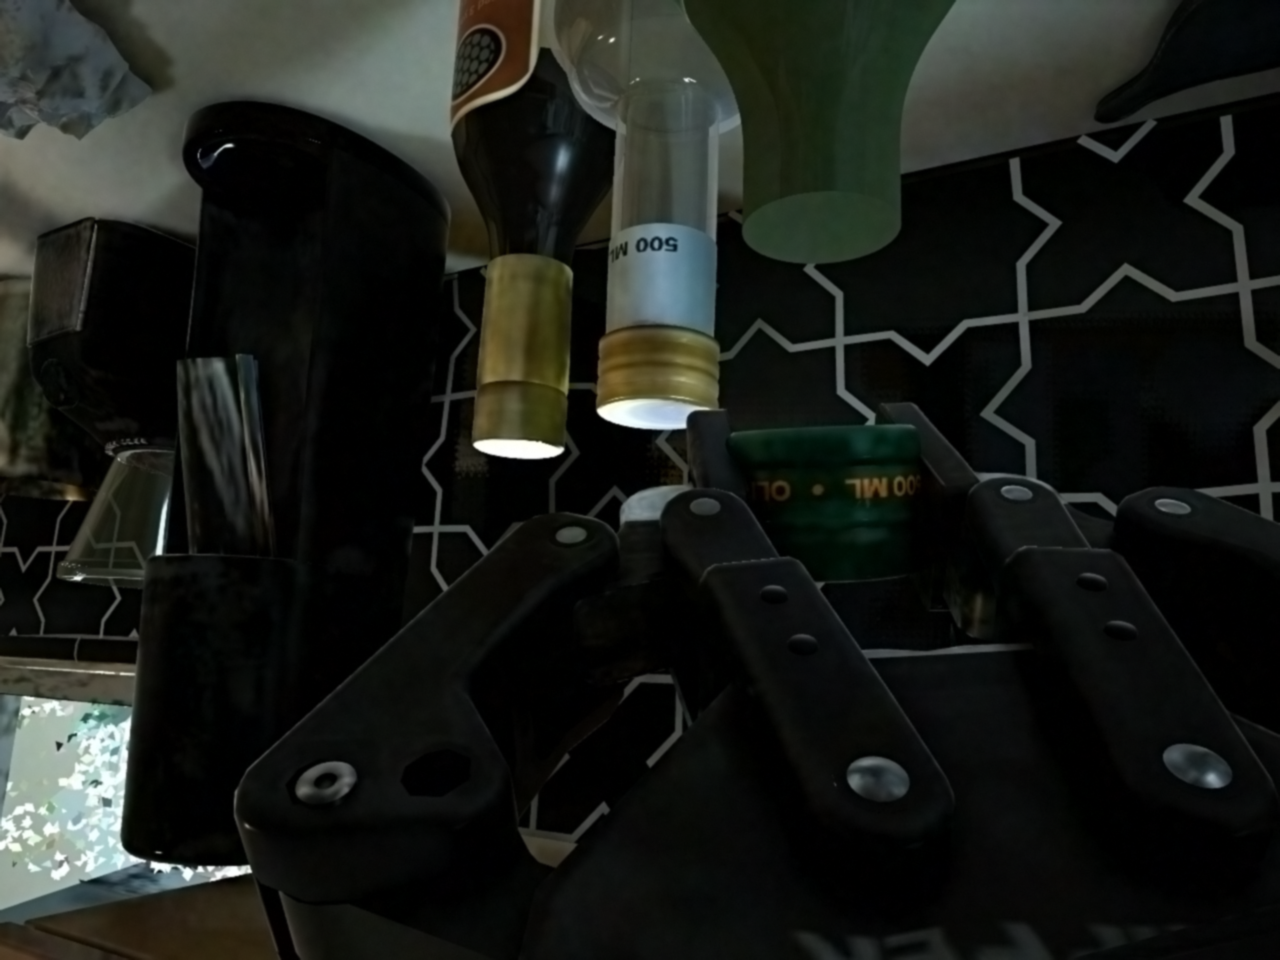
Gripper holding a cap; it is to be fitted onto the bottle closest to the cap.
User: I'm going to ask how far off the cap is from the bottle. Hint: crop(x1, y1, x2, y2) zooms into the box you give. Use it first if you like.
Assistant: crop(560, 150, 1120, 710)
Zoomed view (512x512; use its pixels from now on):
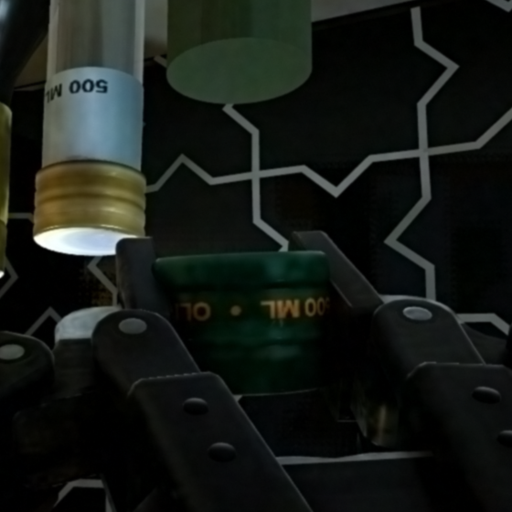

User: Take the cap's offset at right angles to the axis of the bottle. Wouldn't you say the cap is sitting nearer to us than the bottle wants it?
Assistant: No

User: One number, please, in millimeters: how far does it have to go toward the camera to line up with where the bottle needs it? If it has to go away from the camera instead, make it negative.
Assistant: +7.7 mm

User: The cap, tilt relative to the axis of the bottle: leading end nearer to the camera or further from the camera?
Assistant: nearer

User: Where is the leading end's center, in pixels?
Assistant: (238, 255)

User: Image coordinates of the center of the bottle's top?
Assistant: (238, 73)

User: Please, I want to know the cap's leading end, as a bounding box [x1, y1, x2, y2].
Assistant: [151, 250, 329, 259]

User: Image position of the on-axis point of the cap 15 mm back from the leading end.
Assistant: (241, 339)

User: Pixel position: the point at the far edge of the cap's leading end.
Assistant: (237, 257)

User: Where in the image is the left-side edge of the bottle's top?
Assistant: (165, 77)

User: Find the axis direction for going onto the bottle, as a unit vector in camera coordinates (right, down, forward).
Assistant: [0.04, -0.98, 0.19]

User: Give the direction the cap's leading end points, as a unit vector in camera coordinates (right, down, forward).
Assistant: [-0.04, -1.00, -0.02]

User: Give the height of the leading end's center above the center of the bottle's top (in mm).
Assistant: 31.2

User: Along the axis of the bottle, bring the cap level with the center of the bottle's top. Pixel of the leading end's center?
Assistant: (238, 92)
